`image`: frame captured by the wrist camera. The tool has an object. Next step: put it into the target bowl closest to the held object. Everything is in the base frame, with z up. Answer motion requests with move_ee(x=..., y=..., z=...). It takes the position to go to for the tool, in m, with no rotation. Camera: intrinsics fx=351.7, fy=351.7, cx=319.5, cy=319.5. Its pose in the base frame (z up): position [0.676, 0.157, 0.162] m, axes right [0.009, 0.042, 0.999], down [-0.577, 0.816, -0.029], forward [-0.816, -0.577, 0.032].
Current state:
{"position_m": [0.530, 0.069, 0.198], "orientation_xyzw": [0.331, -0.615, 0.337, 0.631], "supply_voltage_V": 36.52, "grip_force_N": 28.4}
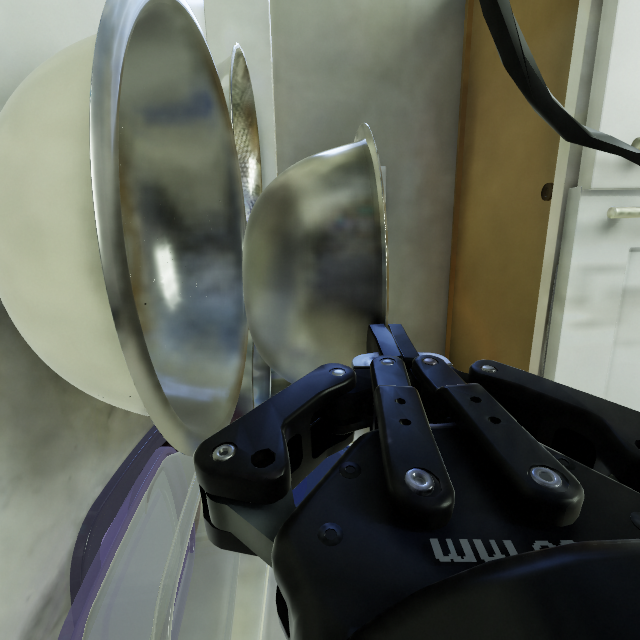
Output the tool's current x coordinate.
0.530
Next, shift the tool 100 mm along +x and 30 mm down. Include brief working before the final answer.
Now at [0.530, 0.069, 0.198]
Move by [0.100, 0.000, -0.030]
x: 0.530 + 0.100 = 0.630
y: 0.069 + 0.000 = 0.069
z: 0.198 - 0.030 = 0.168
Answer: move_ee(x=0.630, y=0.069, z=0.168)
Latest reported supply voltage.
36.52 V
